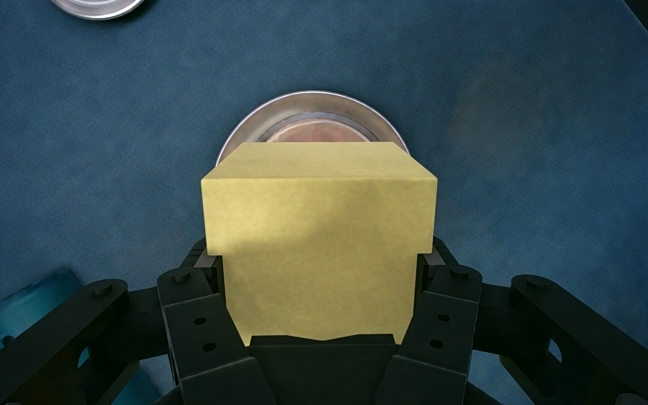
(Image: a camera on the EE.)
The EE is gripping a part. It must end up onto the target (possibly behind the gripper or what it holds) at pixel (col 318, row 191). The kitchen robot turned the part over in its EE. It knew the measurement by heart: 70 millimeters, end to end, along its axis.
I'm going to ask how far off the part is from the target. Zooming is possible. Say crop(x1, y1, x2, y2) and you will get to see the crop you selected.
crop(110, 5, 510, 405)
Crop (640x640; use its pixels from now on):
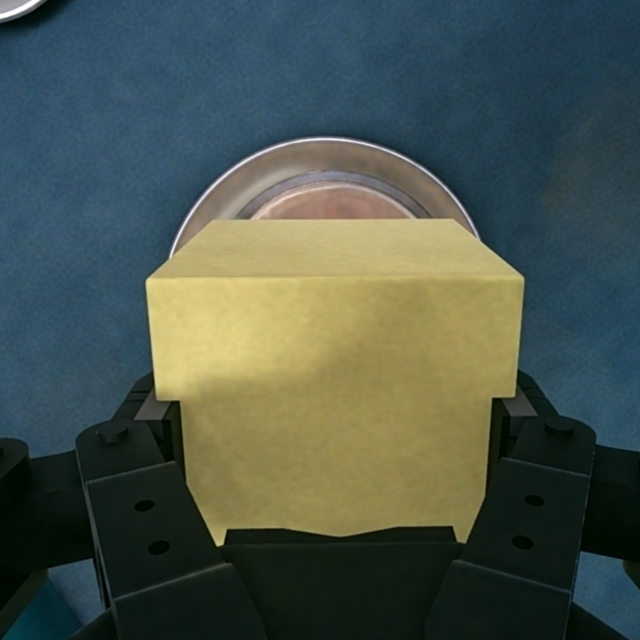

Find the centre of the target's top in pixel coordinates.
[333, 298]

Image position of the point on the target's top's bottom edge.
[334, 425]

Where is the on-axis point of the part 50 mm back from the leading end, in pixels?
[335, 406]

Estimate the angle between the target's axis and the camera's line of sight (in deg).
2 degrees

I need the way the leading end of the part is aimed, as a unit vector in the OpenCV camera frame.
[-0.02, -0.29, 0.96]

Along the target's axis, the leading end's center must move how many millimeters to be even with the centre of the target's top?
Hard to tell when looking along the axis: probably 0 to 21 mm. A look from the side would help.

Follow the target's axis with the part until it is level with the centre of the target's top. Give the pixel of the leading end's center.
[334, 331]

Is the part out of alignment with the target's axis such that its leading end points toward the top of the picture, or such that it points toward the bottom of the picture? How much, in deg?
Up, 14 degrees

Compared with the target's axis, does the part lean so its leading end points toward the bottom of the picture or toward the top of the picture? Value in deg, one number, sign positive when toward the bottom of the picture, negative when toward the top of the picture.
-14

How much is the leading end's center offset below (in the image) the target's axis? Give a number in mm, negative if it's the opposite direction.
10.7

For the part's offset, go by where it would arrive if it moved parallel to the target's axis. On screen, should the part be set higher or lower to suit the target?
higher

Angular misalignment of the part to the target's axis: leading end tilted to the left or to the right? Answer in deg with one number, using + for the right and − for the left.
-1

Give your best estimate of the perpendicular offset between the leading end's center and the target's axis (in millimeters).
10.7 mm
